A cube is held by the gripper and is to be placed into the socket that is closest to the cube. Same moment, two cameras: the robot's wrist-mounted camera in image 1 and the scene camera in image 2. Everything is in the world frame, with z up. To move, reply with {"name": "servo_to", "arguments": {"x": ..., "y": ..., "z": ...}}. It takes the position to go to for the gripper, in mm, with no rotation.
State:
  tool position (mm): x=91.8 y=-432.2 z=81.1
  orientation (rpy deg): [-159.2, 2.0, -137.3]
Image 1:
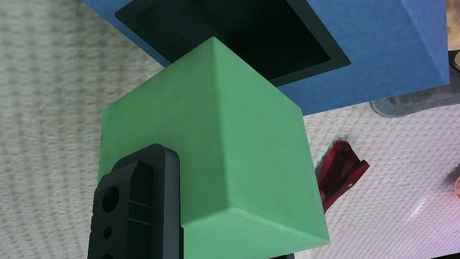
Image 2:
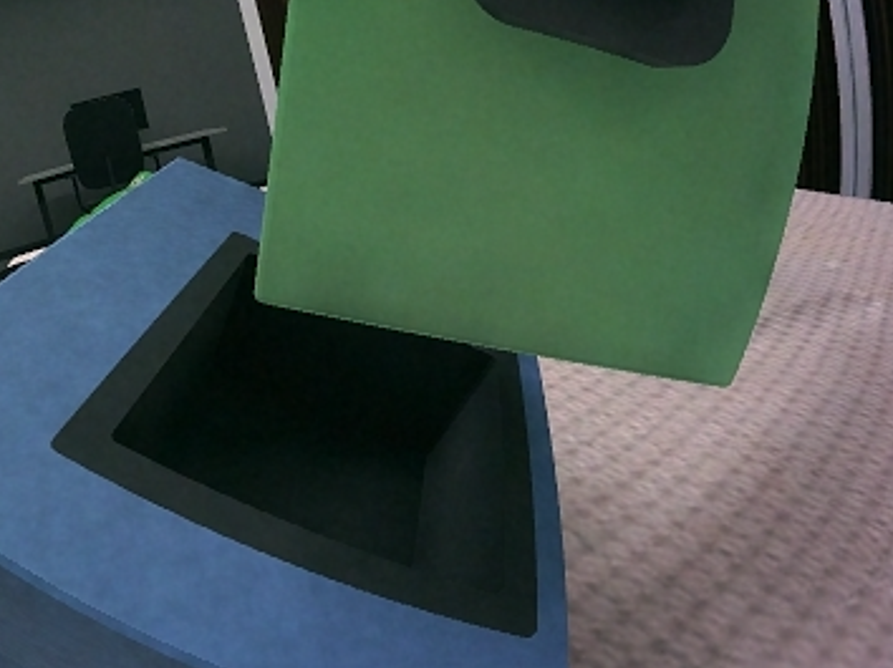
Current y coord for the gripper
-432.2
